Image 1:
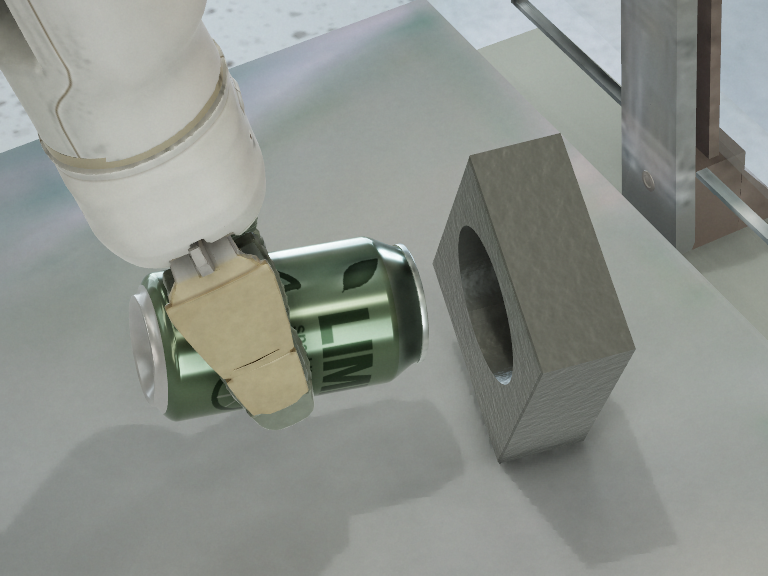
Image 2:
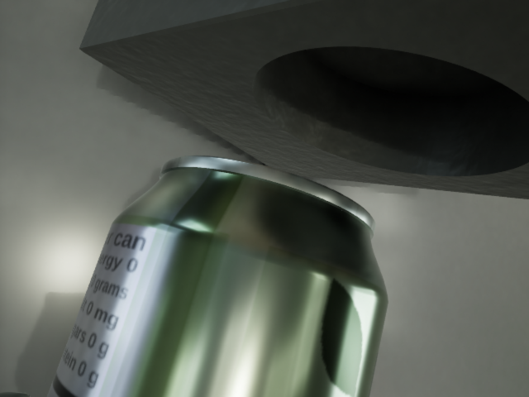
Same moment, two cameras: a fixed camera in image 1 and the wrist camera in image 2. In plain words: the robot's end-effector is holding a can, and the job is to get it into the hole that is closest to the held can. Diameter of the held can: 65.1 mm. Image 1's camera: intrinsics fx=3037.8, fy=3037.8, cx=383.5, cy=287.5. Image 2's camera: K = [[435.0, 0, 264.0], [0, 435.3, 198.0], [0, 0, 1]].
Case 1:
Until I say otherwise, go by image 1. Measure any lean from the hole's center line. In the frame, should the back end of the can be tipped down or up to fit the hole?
down

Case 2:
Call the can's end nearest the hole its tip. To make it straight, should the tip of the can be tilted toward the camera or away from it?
The tip should be tilted 3° toward the camera.

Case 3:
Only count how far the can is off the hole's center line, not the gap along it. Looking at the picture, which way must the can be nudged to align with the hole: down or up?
Down

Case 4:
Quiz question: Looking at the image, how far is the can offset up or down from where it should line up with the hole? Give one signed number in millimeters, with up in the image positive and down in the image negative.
+8.9 mm

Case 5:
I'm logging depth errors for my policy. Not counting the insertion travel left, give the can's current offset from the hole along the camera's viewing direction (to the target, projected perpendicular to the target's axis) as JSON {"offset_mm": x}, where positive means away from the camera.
{"offset_mm": 21.5}

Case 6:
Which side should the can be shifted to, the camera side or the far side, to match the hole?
The camera side, 21.5 mm.

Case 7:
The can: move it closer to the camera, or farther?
Closer
